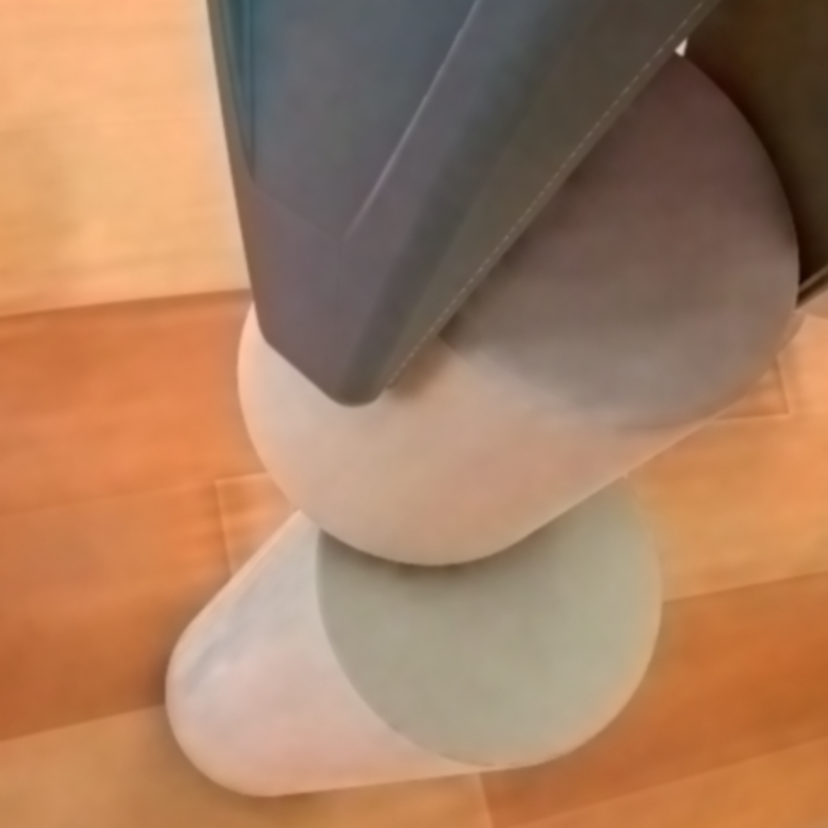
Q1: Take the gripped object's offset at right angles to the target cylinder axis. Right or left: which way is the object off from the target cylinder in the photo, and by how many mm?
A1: Left, 8 mm
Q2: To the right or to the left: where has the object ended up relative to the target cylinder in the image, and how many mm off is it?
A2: To the left, 8 mm
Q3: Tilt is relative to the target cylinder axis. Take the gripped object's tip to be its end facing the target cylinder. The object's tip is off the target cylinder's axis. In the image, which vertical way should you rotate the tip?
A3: Up
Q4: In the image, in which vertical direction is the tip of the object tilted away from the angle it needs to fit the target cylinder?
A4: Down
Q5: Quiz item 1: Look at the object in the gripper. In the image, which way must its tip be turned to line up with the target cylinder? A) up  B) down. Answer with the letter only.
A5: A
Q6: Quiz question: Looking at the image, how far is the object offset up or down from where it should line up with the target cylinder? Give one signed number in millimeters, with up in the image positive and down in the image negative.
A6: +14 mm
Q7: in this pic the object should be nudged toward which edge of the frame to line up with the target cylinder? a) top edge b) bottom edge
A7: b
